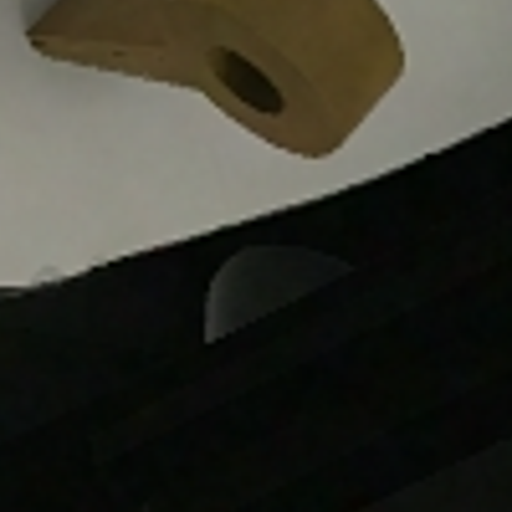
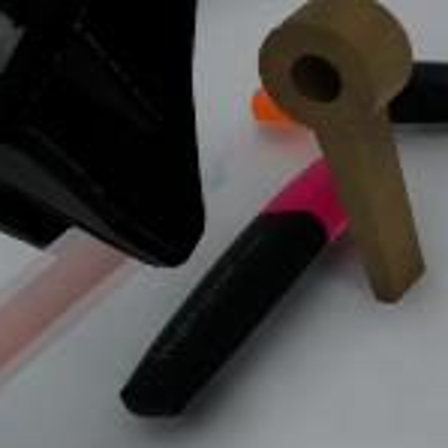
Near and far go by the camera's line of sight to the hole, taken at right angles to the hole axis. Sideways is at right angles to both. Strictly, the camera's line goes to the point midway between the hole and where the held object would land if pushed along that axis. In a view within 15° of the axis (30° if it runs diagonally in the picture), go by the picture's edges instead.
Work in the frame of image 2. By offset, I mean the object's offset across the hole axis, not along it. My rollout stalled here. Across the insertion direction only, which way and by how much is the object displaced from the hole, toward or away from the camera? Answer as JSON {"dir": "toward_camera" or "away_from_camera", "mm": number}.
{"dir": "toward_camera", "mm": 2.5}

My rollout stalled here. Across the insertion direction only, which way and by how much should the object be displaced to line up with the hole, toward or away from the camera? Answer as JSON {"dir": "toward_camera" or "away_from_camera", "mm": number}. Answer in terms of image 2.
{"dir": "away_from_camera", "mm": 2.5}

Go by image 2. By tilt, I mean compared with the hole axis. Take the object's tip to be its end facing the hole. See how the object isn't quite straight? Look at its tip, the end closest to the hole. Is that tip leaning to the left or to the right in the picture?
Right
